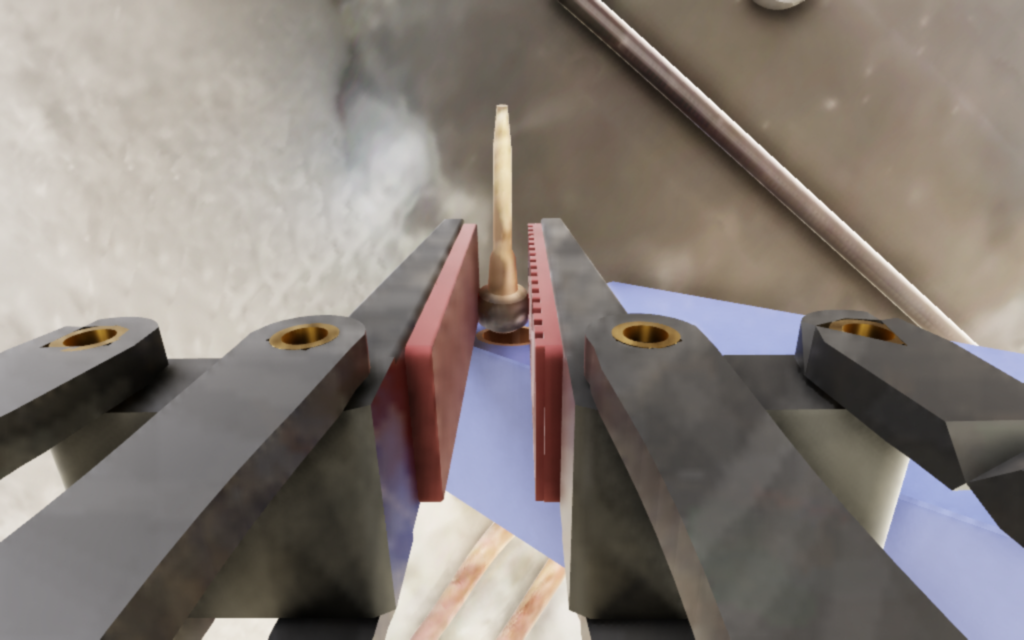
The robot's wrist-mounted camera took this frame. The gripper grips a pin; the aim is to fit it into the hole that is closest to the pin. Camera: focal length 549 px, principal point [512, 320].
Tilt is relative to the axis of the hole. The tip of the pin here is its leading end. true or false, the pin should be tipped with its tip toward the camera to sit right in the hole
true
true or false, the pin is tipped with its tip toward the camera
false
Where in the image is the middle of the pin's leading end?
[503, 325]
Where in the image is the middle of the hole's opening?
[511, 335]
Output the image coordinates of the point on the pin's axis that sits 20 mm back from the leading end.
[502, 249]
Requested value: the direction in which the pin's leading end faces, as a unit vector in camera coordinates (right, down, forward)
[-0.01, 0.84, 0.55]
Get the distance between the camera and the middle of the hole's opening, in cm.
13.0 cm
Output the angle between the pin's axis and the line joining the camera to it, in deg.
56
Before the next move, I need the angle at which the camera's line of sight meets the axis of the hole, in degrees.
72
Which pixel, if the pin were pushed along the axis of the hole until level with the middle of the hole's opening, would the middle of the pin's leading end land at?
[503, 334]
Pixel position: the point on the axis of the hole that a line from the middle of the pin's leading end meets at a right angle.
[511, 325]
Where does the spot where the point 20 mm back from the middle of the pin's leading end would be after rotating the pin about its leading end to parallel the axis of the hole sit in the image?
[502, 241]
